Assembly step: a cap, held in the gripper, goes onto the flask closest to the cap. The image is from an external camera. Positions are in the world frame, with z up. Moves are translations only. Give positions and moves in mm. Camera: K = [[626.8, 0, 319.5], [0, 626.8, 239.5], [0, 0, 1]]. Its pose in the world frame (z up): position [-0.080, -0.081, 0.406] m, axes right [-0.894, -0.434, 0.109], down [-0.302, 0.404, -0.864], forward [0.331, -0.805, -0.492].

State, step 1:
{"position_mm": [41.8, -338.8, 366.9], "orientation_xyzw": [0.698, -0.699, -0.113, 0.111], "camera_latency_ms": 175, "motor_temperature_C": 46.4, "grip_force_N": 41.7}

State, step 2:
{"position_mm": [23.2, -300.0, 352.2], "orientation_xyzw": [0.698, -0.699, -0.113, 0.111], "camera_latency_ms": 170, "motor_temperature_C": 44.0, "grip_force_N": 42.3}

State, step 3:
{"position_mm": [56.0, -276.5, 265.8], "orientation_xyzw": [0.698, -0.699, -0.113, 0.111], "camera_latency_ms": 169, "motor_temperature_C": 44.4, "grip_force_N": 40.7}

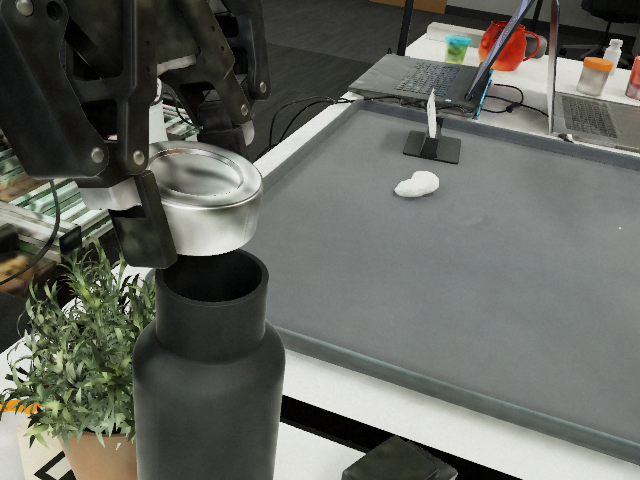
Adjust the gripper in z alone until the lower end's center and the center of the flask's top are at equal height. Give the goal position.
[56.0, -276.5, 242.9]

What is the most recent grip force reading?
40.7 N

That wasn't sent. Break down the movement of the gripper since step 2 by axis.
[32.8, 23.5, -86.4]
